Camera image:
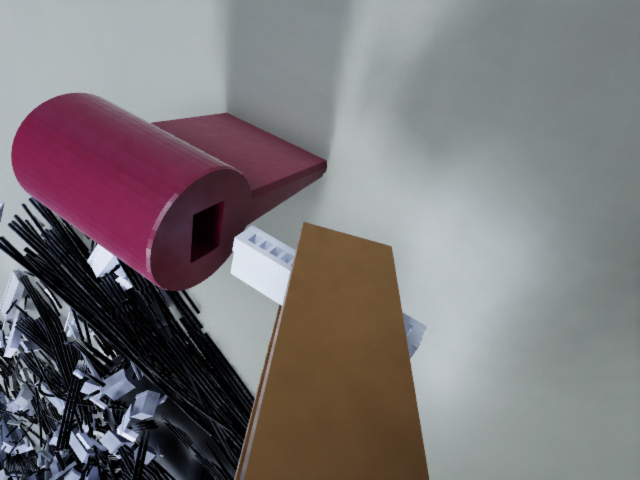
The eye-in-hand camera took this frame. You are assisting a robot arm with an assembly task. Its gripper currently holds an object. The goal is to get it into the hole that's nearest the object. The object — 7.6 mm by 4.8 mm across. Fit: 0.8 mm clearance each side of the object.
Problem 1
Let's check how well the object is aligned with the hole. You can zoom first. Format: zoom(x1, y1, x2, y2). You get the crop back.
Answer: zoom(170, 150, 330, 310)
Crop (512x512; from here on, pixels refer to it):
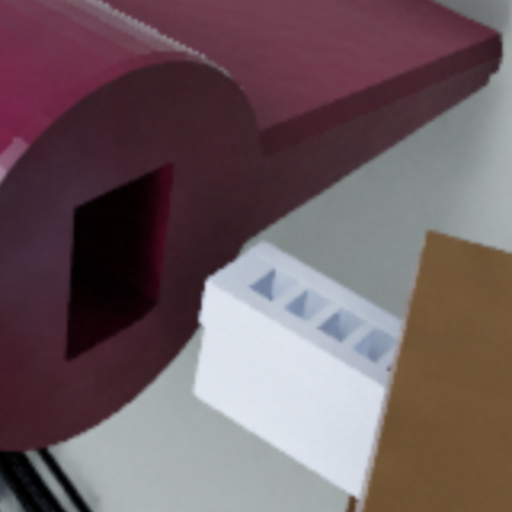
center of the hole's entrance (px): (119, 262)
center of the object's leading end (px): (223, 315)
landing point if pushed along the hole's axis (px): (168, 281)
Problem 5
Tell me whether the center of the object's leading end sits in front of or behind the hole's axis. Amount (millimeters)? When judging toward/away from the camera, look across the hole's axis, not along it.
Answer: behind, 4.8 mm
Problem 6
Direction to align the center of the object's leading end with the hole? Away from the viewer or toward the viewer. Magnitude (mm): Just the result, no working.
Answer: toward, 4.8 mm
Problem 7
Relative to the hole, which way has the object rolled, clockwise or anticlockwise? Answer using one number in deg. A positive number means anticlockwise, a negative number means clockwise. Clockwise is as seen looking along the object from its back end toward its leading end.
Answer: 1
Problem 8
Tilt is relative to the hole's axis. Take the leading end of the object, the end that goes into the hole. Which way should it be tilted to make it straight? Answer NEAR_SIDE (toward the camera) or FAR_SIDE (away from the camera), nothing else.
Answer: FAR_SIDE
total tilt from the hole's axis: 3 degrees
